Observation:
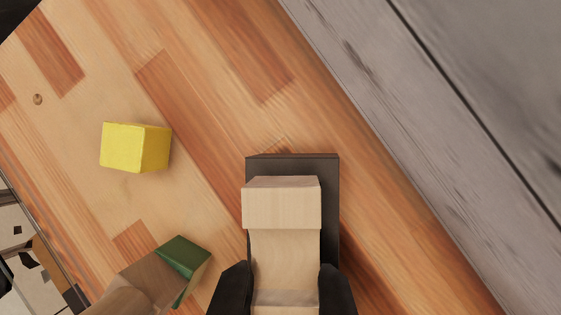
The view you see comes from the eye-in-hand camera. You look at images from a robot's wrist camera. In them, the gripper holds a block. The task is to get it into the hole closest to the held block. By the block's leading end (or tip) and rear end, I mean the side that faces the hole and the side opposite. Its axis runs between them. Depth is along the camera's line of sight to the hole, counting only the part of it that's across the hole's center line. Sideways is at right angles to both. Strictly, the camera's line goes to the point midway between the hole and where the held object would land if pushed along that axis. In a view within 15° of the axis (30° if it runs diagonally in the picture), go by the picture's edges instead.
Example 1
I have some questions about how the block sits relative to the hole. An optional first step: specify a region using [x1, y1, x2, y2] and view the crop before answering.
[160, 45, 430, 315]
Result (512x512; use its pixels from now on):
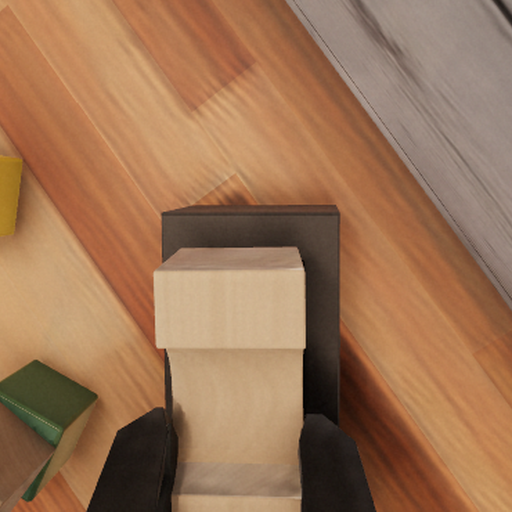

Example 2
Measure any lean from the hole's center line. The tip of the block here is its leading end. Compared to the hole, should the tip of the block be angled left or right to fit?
Right.

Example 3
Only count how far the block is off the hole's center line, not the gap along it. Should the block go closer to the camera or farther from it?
Farther

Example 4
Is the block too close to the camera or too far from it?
Too close

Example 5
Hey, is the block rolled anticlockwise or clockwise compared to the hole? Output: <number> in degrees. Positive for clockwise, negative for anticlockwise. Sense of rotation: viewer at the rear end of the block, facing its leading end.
-1

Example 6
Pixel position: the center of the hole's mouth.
(245, 374)

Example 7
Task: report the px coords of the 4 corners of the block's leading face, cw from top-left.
(179, 247), (297, 246), (301, 484), (187, 481)

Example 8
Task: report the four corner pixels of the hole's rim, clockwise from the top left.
(186, 258), (304, 260), (305, 491), (190, 480)

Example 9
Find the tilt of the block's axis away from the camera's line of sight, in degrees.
21

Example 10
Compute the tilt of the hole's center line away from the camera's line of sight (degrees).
22

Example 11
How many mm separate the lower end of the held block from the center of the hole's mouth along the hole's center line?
13.7 mm

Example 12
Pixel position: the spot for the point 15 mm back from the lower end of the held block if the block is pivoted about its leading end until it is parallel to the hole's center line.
(230, 391)

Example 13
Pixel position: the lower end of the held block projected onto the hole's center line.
(237, 394)

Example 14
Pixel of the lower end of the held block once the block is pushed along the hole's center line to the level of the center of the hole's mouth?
(248, 349)
